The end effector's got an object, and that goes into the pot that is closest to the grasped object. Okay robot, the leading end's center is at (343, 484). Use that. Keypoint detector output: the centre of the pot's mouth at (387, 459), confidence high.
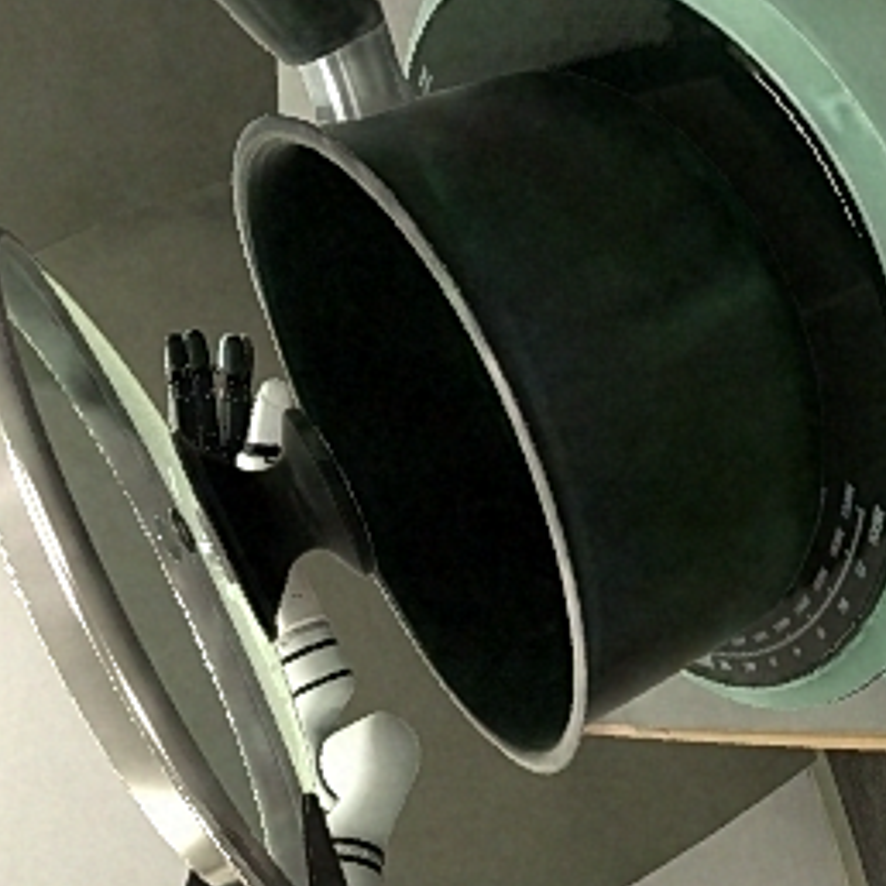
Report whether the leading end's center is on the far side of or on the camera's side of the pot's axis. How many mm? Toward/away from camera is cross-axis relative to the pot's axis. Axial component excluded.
Unclear from this view: probably between 14.0 mm to the camera's side and 2.0 mm to the far side. A closer look or another angle would help.
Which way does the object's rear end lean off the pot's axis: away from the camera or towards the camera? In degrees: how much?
3° away
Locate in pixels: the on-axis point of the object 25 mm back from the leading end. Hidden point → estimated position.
(256, 526)
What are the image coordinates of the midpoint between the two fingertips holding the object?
(273, 818)
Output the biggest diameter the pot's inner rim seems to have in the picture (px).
668
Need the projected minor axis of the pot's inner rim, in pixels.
182
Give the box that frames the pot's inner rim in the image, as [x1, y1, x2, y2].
[252, 142, 573, 755]
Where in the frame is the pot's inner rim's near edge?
(504, 406)
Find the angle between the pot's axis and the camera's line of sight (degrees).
76
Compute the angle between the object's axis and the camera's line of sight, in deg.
83
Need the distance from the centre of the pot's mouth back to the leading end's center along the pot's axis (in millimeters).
15.3
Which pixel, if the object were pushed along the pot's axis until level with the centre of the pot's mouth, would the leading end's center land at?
(395, 461)
